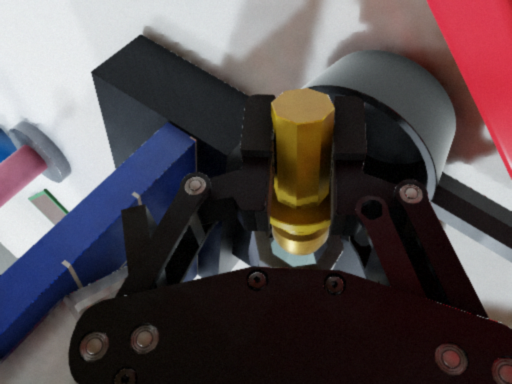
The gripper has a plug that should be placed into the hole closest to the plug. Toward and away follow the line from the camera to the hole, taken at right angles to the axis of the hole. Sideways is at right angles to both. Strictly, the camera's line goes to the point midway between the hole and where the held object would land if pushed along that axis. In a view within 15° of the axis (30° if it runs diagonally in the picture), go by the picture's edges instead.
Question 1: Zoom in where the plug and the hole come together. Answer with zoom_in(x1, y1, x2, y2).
zoom_in(140, 70, 430, 360)
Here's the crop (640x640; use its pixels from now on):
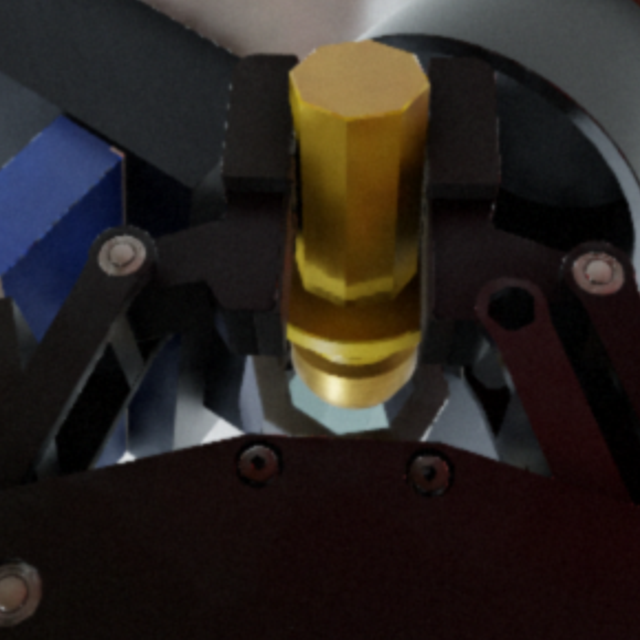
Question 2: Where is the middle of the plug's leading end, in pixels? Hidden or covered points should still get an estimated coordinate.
[353, 370]
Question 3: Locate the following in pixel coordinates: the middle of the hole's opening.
[350, 369]
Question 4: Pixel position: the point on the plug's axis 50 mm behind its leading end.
[358, 91]
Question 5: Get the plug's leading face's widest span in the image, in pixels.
108 px
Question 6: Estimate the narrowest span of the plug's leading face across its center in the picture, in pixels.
82 px
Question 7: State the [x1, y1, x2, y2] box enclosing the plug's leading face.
[299, 330, 407, 413]
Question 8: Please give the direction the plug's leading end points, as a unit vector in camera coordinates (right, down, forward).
[0.05, 0.71, 0.70]
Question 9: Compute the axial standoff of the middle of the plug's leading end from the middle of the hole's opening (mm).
3.6 mm
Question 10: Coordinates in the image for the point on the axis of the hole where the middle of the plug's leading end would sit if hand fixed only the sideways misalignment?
[354, 358]
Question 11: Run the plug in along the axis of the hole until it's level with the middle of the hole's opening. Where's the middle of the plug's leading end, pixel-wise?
[349, 381]
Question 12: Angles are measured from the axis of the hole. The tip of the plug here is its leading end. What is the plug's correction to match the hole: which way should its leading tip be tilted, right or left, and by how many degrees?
Left, 12 degrees
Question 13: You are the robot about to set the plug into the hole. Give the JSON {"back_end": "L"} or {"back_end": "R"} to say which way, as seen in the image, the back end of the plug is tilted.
{"back_end": "L"}
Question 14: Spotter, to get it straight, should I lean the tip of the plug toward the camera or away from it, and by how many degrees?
Away from the camera, 9°
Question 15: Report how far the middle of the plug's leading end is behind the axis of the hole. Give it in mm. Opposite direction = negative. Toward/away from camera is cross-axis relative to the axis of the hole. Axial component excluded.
-2.0
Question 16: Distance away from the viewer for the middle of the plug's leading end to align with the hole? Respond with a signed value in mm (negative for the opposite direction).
2.0
